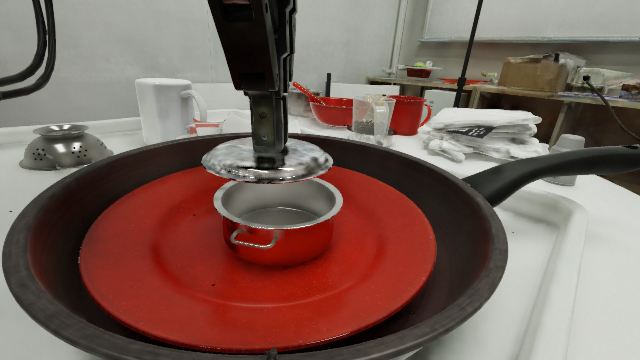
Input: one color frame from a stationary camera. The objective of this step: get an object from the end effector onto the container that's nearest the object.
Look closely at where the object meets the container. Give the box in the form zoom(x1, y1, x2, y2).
zoom(130, 20, 380, 270)
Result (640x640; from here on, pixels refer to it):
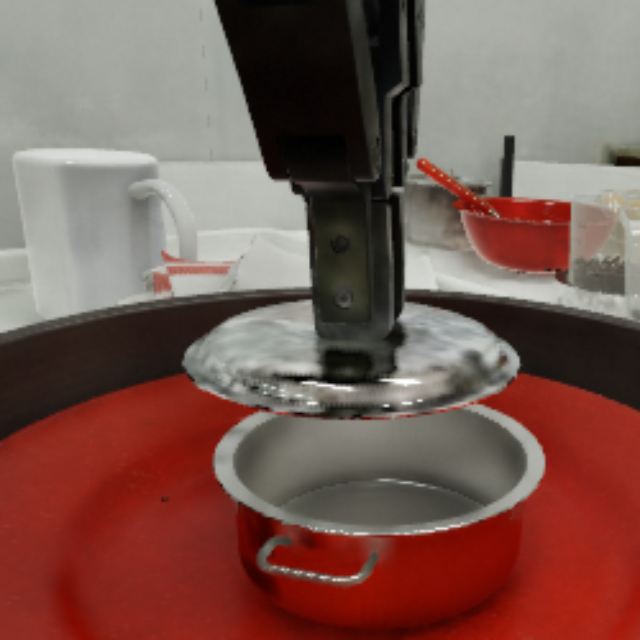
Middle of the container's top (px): [384, 447]
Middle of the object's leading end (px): [357, 356]
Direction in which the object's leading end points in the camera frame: [-0.06, 0.92, 0.38]
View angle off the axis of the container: 64.4°
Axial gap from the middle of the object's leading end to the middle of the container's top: 28.8 mm
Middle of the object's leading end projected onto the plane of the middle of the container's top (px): [357, 443]

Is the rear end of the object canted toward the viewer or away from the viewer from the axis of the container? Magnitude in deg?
Away, 0.2°
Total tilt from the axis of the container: 0.3°
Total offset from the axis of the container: 8.8 mm
